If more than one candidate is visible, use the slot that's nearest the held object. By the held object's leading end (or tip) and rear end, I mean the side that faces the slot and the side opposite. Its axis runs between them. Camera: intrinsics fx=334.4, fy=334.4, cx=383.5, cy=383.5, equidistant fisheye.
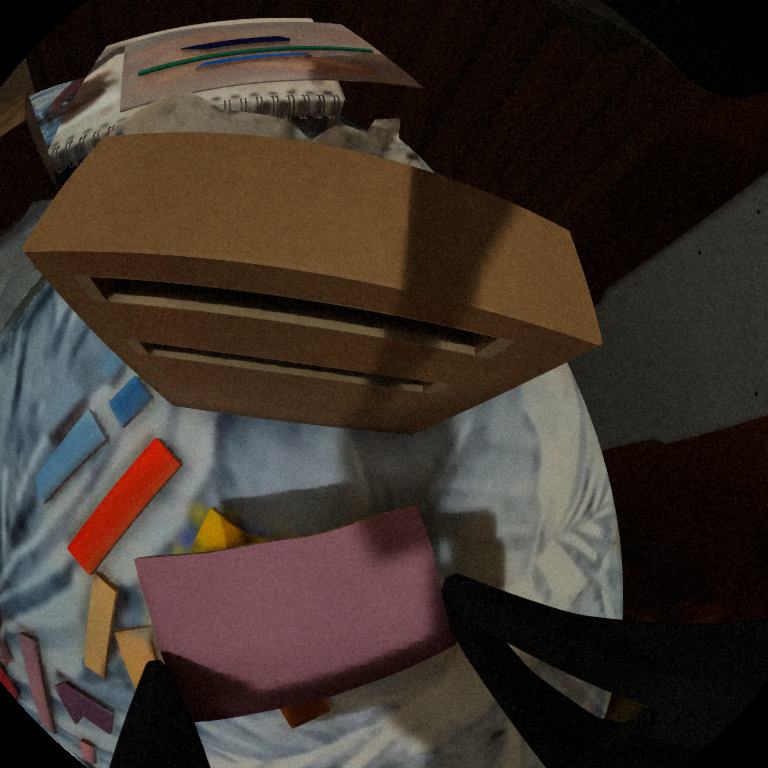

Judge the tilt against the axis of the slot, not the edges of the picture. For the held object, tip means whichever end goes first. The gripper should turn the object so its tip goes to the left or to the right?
So the tip goes to the right.
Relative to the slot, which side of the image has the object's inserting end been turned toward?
Left
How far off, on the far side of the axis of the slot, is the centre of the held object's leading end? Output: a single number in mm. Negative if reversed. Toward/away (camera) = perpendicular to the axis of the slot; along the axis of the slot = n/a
+0.2
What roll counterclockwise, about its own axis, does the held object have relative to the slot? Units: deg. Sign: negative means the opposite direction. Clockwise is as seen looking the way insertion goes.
-6
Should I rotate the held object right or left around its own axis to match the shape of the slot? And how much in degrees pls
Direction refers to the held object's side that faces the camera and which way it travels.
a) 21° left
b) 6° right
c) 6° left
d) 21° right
c
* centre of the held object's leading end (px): [280, 537]
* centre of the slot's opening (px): [284, 367]
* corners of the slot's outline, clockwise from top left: [138, 341], [435, 382], [422, 391], [149, 354]
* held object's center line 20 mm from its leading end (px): [303, 618]
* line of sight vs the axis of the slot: 70°
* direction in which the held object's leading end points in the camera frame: [-0.24, -0.93, 0.27]
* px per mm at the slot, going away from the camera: 1.4
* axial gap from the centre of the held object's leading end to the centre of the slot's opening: 39.5 mm
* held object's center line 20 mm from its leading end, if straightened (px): [279, 619]
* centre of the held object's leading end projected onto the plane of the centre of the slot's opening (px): [296, 369]
